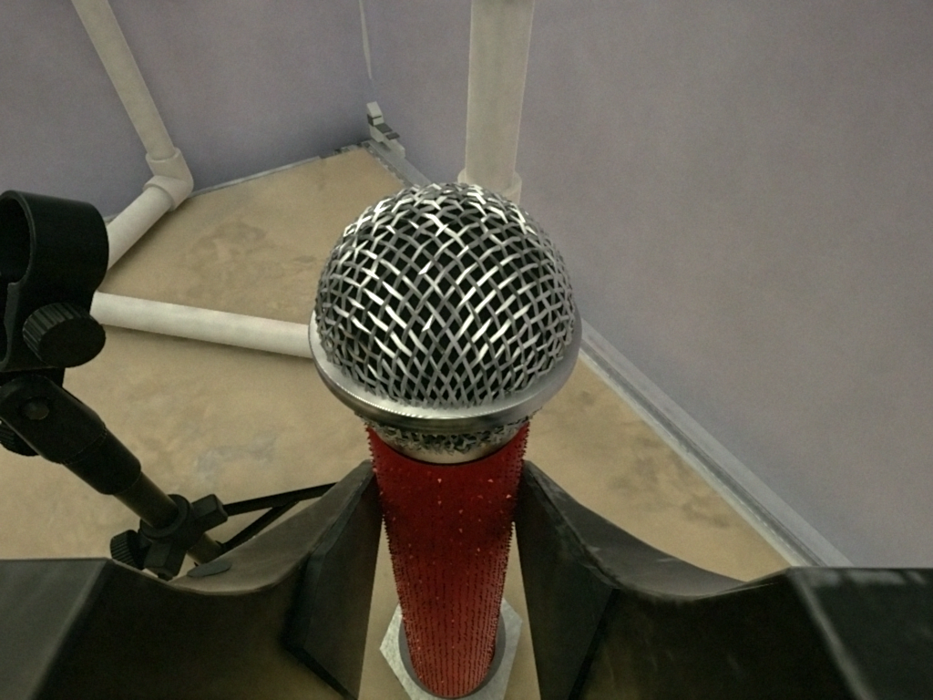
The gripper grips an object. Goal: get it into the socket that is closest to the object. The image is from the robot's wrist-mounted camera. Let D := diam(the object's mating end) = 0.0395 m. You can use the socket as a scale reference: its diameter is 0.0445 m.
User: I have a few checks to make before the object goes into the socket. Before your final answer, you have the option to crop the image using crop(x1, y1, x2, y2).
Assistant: crop(350, 480, 570, 700)
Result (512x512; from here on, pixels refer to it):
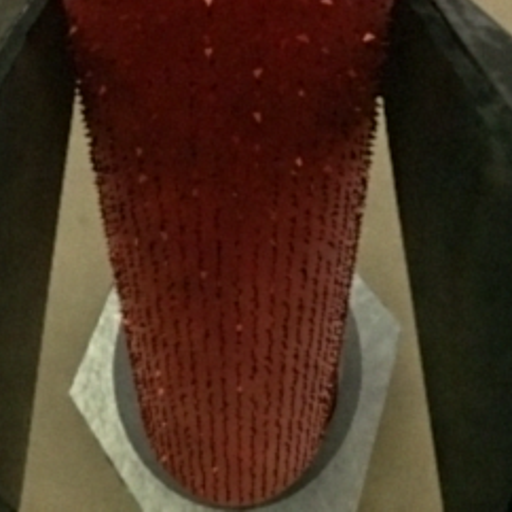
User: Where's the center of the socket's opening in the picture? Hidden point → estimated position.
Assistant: [237, 359]
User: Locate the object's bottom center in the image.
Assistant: [236, 397]
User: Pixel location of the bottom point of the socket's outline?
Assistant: [235, 485]
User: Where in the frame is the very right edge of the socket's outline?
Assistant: [342, 359]
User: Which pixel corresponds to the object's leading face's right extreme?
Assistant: [327, 398]
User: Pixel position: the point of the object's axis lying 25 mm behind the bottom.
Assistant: [235, 356]
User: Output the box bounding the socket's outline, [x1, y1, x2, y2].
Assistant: [133, 247, 342, 485]
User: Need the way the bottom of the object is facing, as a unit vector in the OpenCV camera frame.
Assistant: [-0.02, 0.73, 0.69]
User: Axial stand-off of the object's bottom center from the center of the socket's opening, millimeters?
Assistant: Unclear when looking along the axis: roughly 0 to 25 mm. A side view would help.
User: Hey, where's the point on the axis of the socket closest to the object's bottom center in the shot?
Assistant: [237, 356]
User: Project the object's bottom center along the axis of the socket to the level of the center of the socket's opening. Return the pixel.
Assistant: [236, 400]
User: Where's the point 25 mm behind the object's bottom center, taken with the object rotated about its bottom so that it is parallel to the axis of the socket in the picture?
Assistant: [234, 372]
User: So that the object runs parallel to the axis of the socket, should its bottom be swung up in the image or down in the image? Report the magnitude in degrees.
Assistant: 6 deg up
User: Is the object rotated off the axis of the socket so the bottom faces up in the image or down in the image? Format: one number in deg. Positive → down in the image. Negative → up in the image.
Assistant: +6
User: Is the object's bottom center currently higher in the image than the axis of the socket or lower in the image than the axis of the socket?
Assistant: Lower
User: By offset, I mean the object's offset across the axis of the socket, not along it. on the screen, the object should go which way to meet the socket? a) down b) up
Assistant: b
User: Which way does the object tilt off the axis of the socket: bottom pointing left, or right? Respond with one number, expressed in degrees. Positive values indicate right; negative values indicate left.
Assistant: 0
